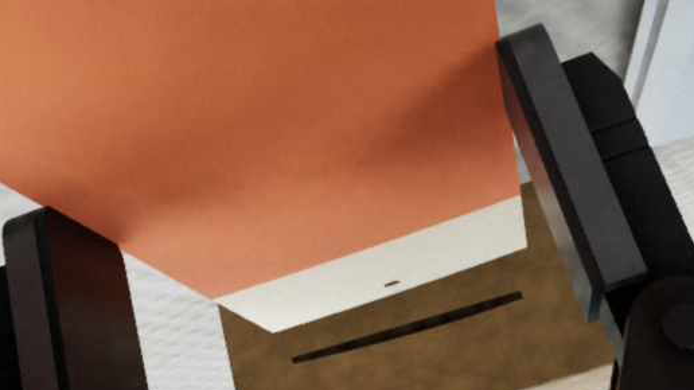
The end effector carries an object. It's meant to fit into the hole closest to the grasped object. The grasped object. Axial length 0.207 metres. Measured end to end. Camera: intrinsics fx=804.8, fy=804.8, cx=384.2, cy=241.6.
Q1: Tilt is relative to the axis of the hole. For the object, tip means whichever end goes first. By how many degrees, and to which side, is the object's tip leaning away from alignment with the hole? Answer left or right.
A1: 7 degrees, right
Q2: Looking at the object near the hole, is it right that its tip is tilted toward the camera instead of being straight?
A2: No
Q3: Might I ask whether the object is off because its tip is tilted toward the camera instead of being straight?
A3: No
